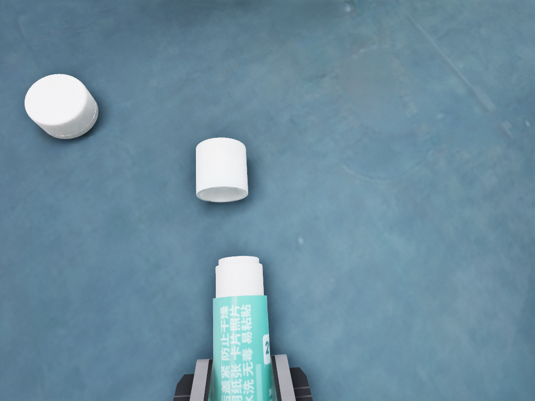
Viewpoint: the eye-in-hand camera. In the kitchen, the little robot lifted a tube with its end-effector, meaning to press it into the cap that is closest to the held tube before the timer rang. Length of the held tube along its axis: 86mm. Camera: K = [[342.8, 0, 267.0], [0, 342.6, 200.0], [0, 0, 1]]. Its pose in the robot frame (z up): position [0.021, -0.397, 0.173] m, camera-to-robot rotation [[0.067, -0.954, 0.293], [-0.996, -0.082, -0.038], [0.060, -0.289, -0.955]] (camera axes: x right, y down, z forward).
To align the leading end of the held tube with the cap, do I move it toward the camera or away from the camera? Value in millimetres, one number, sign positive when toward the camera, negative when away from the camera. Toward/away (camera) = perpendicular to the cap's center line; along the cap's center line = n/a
0.2
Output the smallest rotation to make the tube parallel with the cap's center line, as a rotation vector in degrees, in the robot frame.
[0, -2, 1]
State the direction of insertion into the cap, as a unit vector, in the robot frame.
[0.99, 0.13, 0.00]
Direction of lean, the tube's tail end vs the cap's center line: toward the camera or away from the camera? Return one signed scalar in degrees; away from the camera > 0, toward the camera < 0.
-2.0
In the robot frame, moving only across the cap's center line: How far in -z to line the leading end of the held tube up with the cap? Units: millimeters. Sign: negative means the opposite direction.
-0.4
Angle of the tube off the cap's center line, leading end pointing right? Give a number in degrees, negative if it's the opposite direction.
0.7
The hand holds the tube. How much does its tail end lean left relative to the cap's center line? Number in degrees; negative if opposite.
0.7
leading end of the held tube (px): [238, 259]
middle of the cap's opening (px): [222, 195]
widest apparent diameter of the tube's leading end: 40 px
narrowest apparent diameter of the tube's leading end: 6 px
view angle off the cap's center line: 72.2°
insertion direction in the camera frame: [-0.07, -0.96, 0.28]
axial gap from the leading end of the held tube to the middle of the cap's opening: 31.6 mm
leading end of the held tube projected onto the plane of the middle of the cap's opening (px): [236, 194]
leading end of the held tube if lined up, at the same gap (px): [224, 260]
